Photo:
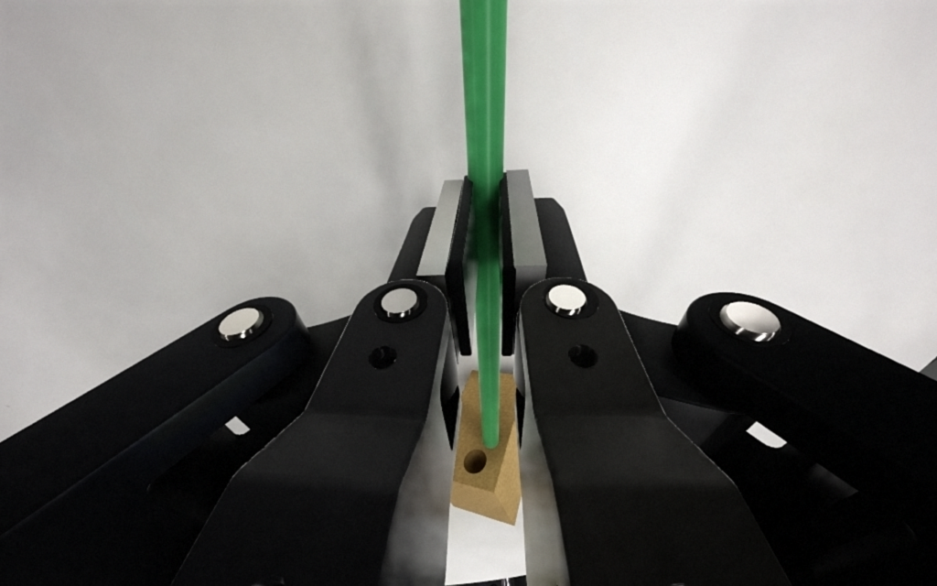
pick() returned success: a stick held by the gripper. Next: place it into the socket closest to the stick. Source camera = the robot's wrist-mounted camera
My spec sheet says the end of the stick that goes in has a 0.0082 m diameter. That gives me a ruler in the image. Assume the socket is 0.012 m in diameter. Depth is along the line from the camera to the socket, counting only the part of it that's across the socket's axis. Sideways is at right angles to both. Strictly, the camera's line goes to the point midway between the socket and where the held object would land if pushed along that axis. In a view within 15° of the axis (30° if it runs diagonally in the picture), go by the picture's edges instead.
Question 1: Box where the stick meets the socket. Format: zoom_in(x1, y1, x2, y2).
zoom_in(450, 390, 560, 500)
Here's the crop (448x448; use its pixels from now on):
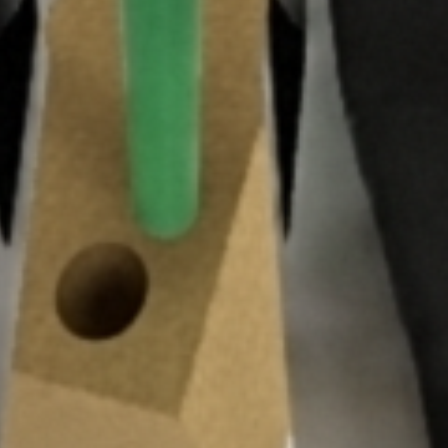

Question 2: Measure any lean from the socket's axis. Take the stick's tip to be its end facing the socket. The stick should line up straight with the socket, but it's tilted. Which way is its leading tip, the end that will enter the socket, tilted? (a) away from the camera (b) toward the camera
a

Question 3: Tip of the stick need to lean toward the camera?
Yes

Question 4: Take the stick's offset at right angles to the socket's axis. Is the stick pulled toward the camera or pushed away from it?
pushed

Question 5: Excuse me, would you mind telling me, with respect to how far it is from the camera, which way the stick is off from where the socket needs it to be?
Too far from the camera

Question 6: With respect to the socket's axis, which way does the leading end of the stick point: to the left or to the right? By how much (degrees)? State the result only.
Left, 10.6 deg

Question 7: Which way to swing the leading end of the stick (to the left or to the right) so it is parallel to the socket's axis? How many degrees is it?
Right, 10.6 deg
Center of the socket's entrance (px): [101, 290]
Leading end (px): [164, 204]
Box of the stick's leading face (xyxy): [131, 171, 197, 237]
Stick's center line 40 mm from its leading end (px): [162, 30]
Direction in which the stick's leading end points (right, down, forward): [0.05, 0.74, 0.67]
